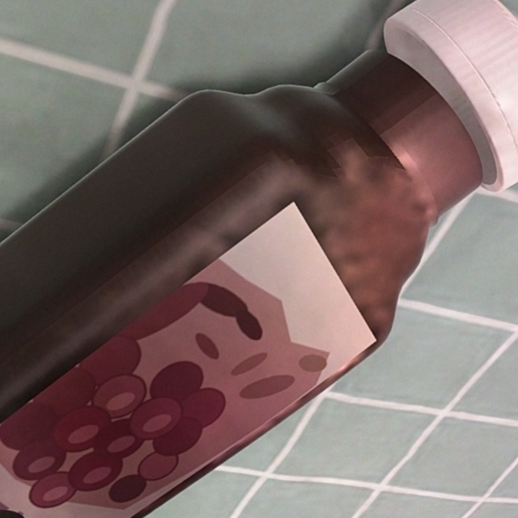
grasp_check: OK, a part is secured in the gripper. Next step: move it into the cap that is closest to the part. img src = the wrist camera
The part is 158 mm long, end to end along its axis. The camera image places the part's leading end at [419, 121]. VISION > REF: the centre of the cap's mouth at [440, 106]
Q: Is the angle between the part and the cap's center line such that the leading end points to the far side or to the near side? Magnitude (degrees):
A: far side, 8°

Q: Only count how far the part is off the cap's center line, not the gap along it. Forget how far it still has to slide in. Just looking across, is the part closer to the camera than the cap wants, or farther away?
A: farther away

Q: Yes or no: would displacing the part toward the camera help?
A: Yes

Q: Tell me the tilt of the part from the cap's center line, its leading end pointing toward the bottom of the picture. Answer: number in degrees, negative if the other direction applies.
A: -6

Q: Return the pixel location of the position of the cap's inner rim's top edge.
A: [390, 29]

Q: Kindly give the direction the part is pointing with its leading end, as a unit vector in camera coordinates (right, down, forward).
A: [0.79, -0.61, -0.08]
